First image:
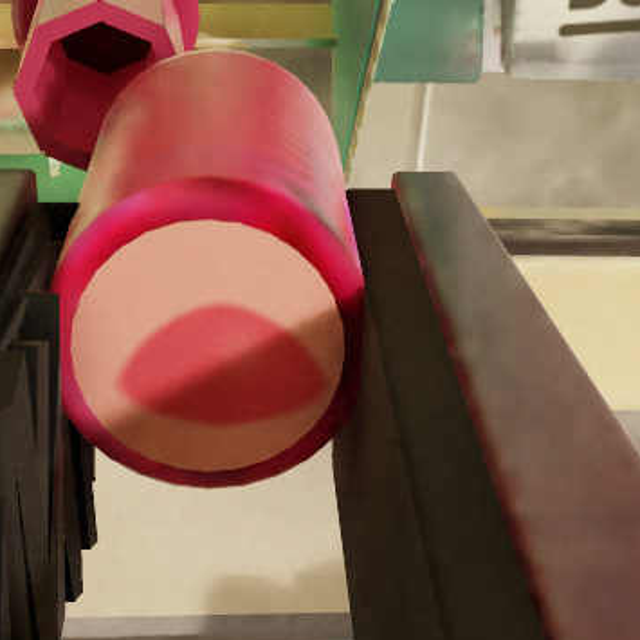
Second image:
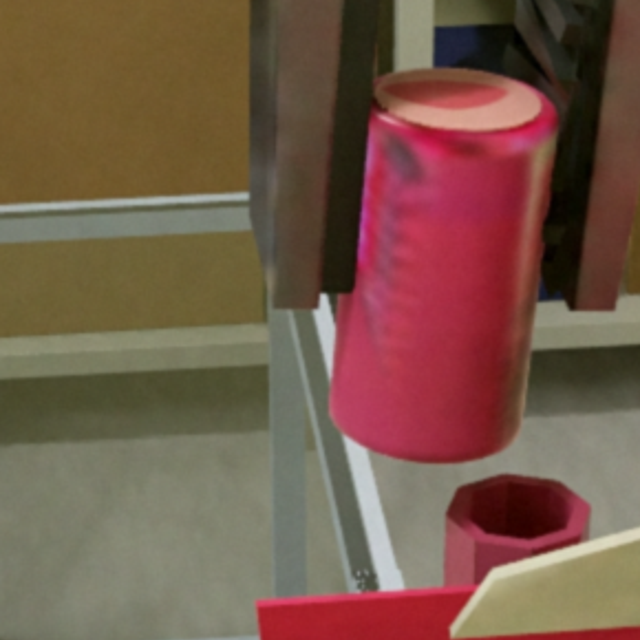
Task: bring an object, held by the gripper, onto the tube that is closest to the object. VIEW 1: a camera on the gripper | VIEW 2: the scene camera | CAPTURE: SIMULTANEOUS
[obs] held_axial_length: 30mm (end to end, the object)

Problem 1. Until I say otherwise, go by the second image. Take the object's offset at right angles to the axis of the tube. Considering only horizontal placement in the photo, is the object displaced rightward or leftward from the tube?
It's displaced leftward.
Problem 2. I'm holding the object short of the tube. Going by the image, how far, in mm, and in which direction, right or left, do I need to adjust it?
8 mm, right
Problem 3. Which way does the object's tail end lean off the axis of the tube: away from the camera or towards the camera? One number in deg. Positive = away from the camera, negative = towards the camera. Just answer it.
1
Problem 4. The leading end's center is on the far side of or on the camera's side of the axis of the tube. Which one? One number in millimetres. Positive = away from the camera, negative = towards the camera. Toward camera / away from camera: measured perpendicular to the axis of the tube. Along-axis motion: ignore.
2
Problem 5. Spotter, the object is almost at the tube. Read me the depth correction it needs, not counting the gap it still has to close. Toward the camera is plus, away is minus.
+2 mm
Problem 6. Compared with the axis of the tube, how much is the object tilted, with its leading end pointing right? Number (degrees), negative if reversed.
-4
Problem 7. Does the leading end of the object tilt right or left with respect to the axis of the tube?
Left
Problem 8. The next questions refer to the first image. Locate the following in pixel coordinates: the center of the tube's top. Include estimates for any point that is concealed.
[103, 91]
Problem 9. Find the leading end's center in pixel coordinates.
[216, 170]
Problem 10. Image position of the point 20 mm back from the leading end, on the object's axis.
[211, 276]
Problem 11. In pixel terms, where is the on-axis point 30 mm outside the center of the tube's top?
[96, 229]
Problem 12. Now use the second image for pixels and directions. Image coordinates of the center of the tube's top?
[517, 510]
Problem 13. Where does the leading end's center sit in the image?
[424, 419]
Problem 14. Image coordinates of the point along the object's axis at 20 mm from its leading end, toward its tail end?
[446, 211]
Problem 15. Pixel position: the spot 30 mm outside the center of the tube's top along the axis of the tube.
[530, 199]
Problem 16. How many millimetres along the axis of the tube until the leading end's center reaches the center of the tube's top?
8 mm
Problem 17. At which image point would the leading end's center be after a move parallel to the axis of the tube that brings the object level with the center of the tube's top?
[423, 494]
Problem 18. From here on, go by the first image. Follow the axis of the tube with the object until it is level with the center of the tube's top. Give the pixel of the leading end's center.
[210, 140]
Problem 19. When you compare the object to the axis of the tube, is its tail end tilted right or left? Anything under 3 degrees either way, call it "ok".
Left
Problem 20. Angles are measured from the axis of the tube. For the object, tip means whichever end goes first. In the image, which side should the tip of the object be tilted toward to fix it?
Left
